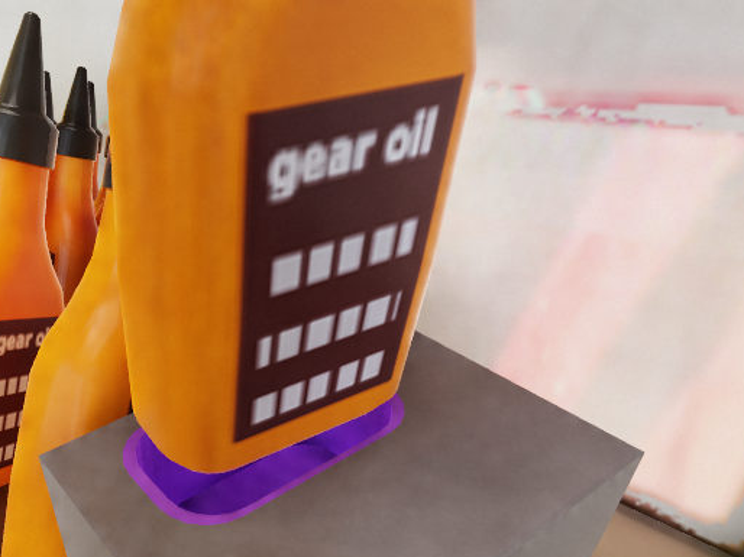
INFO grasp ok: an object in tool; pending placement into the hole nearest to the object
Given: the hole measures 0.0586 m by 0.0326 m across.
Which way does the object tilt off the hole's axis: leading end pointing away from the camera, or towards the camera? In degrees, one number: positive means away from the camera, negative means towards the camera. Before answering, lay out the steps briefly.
Leading end at [267, 404]
50 mm back along its center line: [287, 174]
If it were straight, that would be at [270, 171]
The difference has a component of 2.5 px towards the camera
At about 2.11 px/mm, that's 2.5 / 2.11 = 1.2 mm
Its rear end leans asin(1.2 / 50) = 1° that way, so its leading end points away from the camera
Final answer: 1
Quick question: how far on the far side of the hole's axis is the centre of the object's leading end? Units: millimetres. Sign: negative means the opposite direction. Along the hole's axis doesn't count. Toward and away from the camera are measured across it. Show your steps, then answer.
Leading end at [267, 404], hole at [266, 427]
Gap along the axis ≈ 6.8 mm
Pushed straight in, it lands at [266, 428]
Its miss has a component of 1.3 px towards the camera
Scale that way ≈ 2.92 px/mm
Offset = 1.3 / 2.92 = 0.4 mm
Final answer: -0.4
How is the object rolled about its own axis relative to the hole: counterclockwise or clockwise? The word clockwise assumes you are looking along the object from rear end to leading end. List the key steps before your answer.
Across its leading end, its midline runs from [157, 447] to [362, 367]
Matched to the hole, that would run from [162, 453] to [356, 363]
So it's rolled about 4° clockwise
Final answer: clockwise
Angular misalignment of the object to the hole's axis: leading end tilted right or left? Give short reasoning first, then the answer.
Leading end at [267, 404]
50 mm back along its center line: [287, 174]
If it were straight, that would be at [270, 171]
The difference has a component of 17.0 px right
At about 6.04 px/mm, that's 17.0 / 6.04 = 2.8 mm
Its rear end leans asin(2.8 / 50) = 3° that way, so its leading end points left
Final answer: left
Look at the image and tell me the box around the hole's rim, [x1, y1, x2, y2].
[135, 359, 391, 515]
